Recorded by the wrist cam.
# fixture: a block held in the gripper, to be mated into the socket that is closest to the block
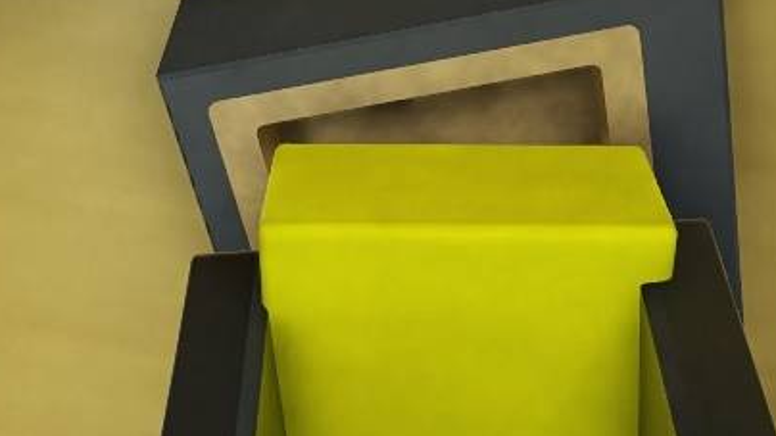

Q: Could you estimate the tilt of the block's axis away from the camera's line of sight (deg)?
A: 27
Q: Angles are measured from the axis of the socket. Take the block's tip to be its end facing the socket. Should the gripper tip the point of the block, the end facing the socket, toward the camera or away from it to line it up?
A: Toward the camera
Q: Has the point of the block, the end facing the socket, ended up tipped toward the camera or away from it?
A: Away from it
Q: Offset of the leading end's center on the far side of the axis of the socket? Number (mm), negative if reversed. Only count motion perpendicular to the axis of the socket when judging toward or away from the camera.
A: -0.5
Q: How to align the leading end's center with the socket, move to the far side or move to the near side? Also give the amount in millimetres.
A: 0.5 mm to the far side
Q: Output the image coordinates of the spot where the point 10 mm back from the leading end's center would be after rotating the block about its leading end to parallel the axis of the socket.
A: (461, 342)
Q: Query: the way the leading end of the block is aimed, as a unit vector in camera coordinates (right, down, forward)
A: [-0.02, -0.50, 0.87]
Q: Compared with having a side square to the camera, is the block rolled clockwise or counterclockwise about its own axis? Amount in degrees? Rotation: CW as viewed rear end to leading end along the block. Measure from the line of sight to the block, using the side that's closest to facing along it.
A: 5° clockwise
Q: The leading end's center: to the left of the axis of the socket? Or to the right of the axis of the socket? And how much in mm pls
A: 0.1 mm right
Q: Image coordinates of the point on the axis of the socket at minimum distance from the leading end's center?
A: (456, 282)
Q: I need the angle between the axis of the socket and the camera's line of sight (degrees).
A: 31
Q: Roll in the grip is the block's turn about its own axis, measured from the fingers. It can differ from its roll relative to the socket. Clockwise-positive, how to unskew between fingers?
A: -5°
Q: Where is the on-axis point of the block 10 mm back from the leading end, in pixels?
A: (461, 332)
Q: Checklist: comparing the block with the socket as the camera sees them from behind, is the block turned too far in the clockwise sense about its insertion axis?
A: Yes
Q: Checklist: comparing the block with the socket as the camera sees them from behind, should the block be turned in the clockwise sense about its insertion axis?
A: No
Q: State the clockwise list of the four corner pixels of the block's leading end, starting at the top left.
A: (275, 140), (644, 142), (618, 400), (287, 399)
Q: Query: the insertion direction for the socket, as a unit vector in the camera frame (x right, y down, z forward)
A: [-0.03, -0.58, 0.81]
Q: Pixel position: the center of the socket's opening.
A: (451, 219)
